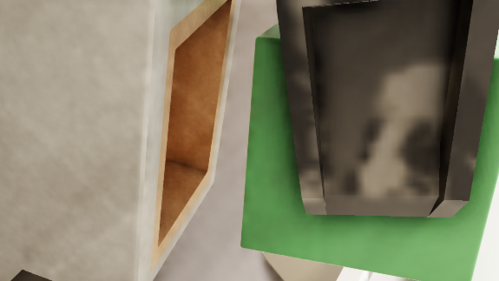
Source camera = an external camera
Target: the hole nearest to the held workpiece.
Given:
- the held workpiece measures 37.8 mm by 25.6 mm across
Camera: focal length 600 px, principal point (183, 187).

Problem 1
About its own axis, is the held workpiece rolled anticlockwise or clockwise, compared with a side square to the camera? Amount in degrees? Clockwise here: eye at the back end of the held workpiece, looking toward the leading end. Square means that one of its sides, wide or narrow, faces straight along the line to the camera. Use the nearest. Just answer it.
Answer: Anticlockwise, 18°
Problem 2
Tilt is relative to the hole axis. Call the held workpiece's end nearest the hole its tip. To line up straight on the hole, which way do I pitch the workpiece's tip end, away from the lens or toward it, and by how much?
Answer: Toward the lens, 2°
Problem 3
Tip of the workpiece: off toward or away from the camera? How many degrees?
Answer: Away, 2°
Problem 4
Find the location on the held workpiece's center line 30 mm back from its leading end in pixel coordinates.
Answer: (432, 150)
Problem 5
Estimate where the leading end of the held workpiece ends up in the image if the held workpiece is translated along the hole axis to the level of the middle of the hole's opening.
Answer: (197, 111)
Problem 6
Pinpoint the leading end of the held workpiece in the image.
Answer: (262, 129)
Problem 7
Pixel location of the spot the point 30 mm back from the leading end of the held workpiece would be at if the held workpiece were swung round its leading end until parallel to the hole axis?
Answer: (425, 174)
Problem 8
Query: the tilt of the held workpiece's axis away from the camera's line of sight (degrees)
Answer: 80°
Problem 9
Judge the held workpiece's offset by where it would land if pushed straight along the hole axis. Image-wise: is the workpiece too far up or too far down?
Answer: Too far up
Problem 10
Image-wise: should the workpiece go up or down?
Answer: Down
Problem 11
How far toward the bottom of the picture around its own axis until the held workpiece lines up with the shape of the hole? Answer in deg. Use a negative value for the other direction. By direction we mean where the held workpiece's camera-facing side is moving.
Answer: 11
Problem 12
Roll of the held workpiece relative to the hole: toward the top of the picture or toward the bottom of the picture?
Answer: Up
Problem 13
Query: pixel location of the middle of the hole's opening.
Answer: (194, 123)
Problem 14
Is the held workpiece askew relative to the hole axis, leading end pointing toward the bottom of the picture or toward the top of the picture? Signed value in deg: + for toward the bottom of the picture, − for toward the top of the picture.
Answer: 8
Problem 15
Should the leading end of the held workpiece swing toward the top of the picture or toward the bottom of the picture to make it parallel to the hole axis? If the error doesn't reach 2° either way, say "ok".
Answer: Up
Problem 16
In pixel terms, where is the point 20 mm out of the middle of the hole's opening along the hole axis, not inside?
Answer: (294, 151)
